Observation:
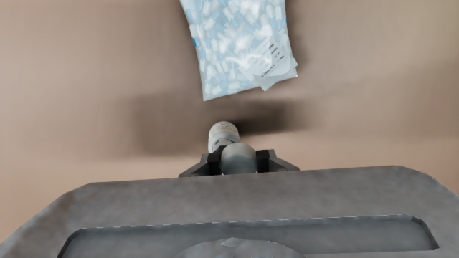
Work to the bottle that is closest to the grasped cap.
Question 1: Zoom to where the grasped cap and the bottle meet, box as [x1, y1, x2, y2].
[190, 110, 290, 210]
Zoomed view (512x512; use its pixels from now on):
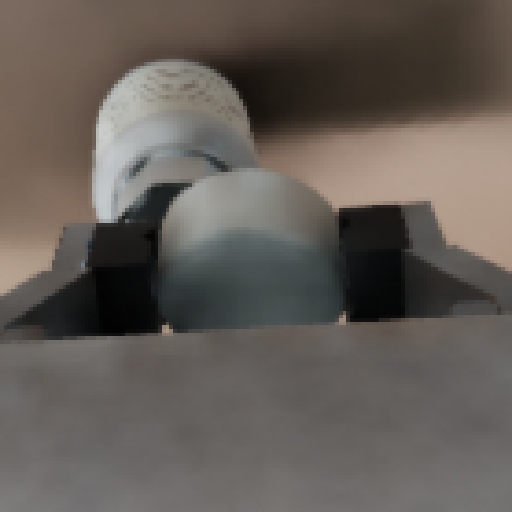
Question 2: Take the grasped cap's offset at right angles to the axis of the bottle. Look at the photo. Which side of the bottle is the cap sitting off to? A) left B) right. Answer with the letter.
B
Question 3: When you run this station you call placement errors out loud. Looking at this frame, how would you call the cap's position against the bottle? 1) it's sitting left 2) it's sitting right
2
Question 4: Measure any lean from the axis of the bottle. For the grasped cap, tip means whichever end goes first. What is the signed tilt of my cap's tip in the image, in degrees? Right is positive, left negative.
7.7°
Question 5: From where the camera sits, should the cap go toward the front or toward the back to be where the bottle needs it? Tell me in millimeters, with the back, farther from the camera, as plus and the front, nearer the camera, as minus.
+5.7 mm
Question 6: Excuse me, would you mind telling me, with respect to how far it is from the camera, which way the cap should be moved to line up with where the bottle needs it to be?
Farther from the camera
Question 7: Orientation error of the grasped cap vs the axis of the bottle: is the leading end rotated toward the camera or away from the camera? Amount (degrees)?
13.6 degrees toward
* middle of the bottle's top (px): (182,239)
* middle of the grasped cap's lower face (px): (251,237)
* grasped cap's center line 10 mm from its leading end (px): (250,281)
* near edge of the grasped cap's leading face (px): (240,168)
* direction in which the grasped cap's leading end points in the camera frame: [0.05, -0.58, 0.81]
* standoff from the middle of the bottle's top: 13.1 mm
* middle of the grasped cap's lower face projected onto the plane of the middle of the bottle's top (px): (243,201)
